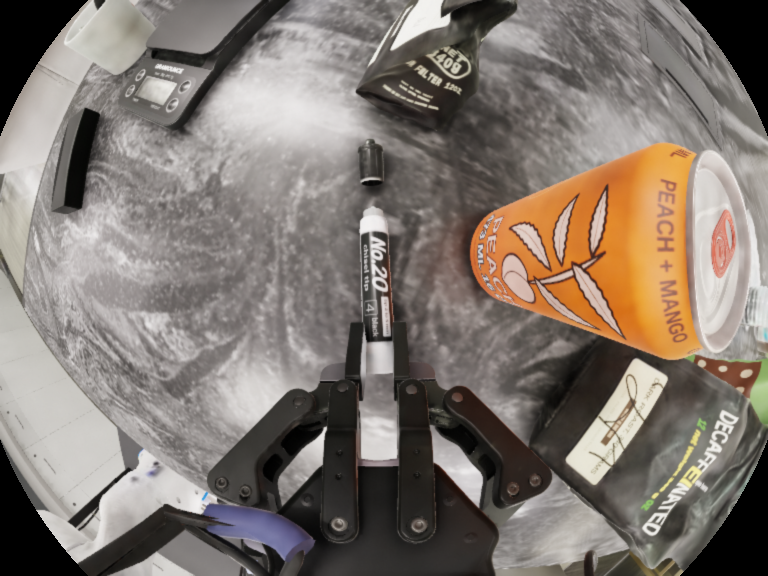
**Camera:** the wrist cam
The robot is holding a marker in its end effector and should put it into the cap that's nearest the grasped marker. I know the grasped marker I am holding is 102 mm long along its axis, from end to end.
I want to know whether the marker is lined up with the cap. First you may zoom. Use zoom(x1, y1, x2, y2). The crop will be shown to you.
zoom(280, 150, 410, 280)
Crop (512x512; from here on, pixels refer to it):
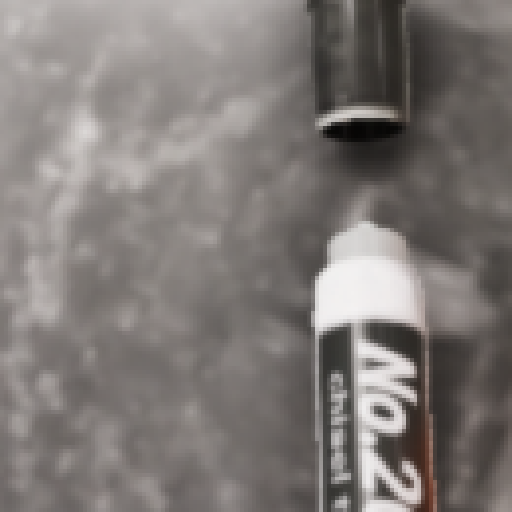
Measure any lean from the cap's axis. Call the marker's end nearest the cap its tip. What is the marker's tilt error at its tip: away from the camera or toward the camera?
The tip is off by 17° away from the camera.
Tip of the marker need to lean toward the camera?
Yes
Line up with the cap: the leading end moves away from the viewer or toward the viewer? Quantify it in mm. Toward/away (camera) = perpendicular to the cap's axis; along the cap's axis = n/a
Can't tell exactly from this view: somewhere between 2.0 mm toward and 9.0 mm away. I'd look again from closer, or from another side.
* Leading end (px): [366, 222]
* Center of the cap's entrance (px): [362, 130]
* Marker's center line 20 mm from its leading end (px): [370, 334]
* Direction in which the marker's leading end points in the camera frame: [-0.05, -0.98, 0.21]
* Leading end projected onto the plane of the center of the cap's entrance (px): [361, 130]
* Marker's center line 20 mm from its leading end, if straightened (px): [372, 343]
